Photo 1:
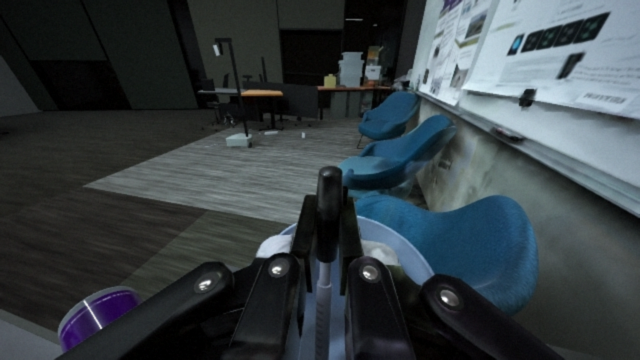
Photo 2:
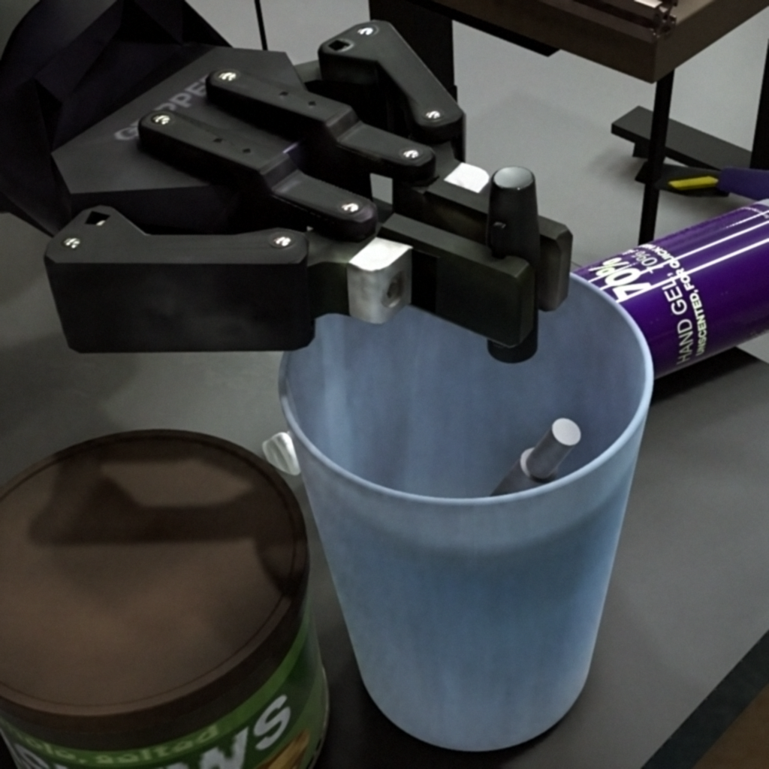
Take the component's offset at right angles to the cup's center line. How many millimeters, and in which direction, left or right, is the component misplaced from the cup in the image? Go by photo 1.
9 mm, left
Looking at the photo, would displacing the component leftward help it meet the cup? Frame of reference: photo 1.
No
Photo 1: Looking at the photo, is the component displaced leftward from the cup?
Yes
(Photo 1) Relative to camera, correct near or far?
Near
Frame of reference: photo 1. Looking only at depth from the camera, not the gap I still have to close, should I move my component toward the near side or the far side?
Toward the near side.
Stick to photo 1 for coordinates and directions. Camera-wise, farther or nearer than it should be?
Farther
